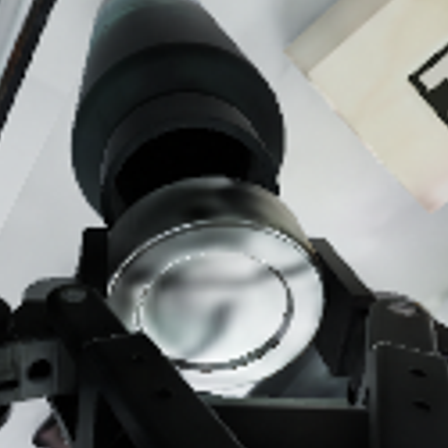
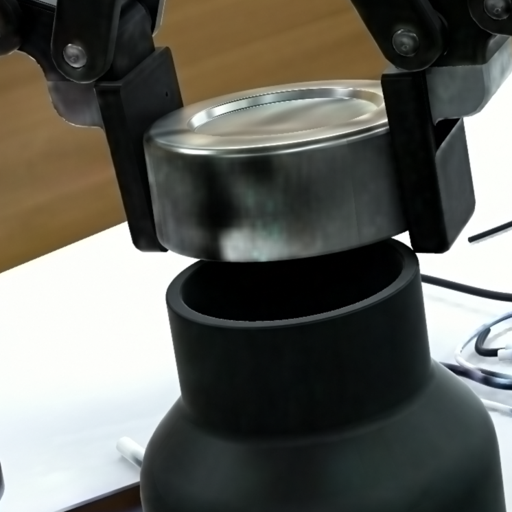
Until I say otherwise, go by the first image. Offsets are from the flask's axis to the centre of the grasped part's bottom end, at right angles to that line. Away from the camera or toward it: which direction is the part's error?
Away from the camera.

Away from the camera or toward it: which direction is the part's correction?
Toward the camera.

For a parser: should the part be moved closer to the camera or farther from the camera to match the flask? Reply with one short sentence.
It should be moved closer to the camera.

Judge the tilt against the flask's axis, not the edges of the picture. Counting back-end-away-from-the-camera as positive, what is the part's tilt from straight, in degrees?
4 degrees

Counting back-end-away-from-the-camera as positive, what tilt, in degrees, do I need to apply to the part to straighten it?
-4 degrees

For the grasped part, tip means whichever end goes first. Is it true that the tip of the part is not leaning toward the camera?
No
